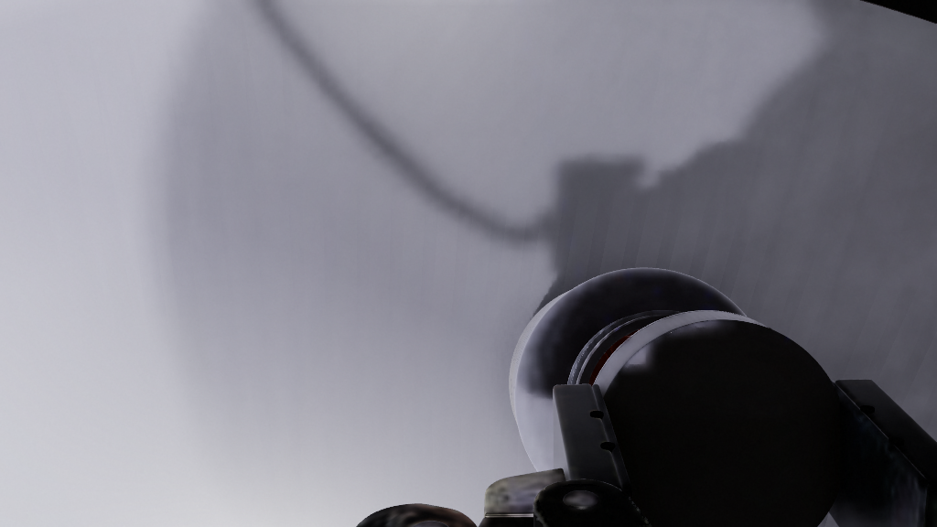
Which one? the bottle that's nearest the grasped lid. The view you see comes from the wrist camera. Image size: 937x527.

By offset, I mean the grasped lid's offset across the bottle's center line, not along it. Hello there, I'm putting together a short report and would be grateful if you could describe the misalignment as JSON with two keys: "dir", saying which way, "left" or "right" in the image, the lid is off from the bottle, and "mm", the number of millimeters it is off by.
{"dir": "right", "mm": 1.5}
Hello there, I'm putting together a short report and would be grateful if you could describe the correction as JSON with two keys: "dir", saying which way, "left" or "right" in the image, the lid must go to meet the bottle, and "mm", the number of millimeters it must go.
{"dir": "left", "mm": 1.5}
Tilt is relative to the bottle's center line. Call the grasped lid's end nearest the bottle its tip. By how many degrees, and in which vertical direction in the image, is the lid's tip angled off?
7° up
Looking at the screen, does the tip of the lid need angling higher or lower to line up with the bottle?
Lower
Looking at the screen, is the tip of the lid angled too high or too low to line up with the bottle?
Too high
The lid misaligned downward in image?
Yes
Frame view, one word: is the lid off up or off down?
down
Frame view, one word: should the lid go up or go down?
up
